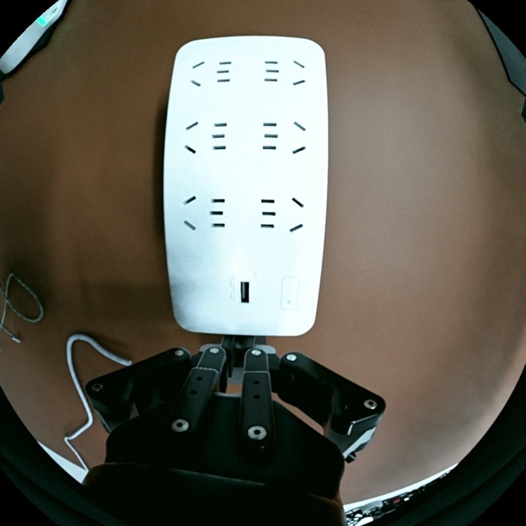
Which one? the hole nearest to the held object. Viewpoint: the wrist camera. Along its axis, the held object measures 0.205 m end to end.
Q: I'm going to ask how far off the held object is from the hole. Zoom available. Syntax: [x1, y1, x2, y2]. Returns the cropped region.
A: [190, 290, 290, 390]
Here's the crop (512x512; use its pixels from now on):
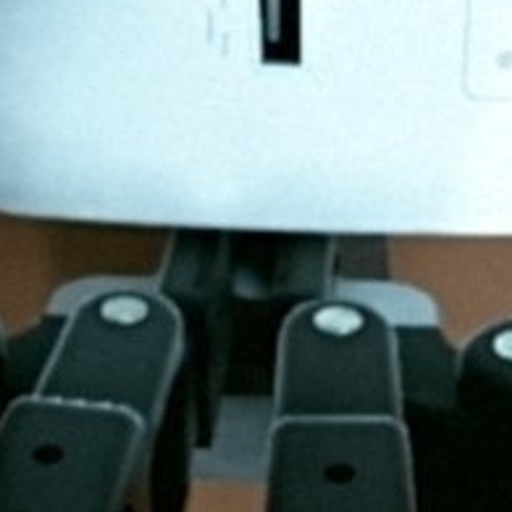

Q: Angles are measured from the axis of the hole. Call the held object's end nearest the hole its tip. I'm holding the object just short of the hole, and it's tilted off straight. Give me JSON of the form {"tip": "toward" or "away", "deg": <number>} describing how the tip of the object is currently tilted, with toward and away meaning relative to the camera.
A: {"tip": "away", "deg": 4.2}

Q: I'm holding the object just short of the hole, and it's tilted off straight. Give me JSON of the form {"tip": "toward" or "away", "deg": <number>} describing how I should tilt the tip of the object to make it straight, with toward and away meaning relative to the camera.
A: {"tip": "toward", "deg": 4.2}

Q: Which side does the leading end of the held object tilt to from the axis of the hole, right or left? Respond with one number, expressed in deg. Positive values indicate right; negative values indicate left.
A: -0.6

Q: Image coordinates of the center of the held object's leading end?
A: [261, 283]

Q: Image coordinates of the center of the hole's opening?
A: [265, 340]

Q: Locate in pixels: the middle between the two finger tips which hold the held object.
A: [264, 234]

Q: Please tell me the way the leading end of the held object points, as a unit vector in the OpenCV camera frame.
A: [-0.03, 0.96, 0.28]

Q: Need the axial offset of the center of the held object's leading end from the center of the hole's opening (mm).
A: 9.9 mm

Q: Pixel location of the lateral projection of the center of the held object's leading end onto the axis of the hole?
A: [263, 283]

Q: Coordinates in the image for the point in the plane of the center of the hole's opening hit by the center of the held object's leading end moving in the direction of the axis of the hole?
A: [264, 340]
